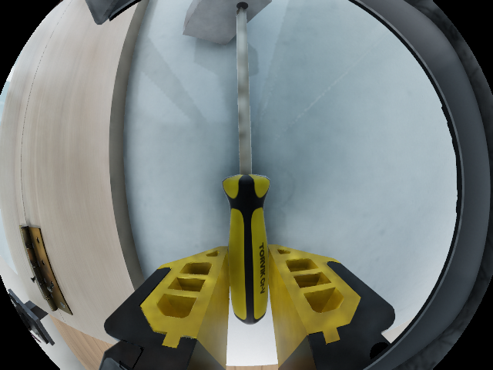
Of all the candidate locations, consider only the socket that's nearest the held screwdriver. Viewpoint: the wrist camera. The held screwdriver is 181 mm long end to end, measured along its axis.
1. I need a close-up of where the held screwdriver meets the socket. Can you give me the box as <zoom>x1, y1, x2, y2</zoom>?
<zoom>190, 0, 290, 100</zoom>
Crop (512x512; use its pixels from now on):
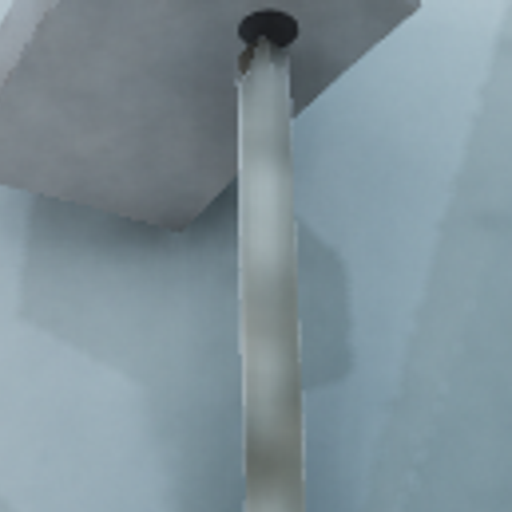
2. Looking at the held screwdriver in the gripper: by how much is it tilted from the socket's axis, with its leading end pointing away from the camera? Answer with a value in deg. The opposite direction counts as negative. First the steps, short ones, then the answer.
Leading end at (262, 41)
50 mm back along its center line: (271, 428)
If it were straight, that would be at (270, 399)
The difference has a component of 31.5 px farther from the camera
At about 5.62 px/mm, that's 31.5 / 5.62 = 5.6 mm
Its back end leans asin(5.6 / 50) = 6° that way, so its leading end points closer to the camera
Answer: -6
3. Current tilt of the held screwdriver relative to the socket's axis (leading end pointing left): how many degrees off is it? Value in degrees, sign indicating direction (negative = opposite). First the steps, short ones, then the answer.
Leading end at (262, 41)
50 mm back along its center line: (271, 428)
If it were straight, that would be at (270, 399)
The difference has a component of 0.2 px right
At about 12.02 px/mm, that's 0.2 / 12.02 = 0.0 mm
Its back end leans asin(0.0 / 50) = 0° that way
Answer: 0
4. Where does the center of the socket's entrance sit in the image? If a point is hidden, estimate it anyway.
(268, 30)
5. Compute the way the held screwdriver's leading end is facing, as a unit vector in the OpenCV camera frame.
[-0.03, -0.99, -0.16]
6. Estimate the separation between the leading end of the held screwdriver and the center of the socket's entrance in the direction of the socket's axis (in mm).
2.0 mm
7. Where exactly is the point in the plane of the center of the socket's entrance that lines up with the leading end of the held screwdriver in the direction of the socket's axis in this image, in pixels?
(262, 31)
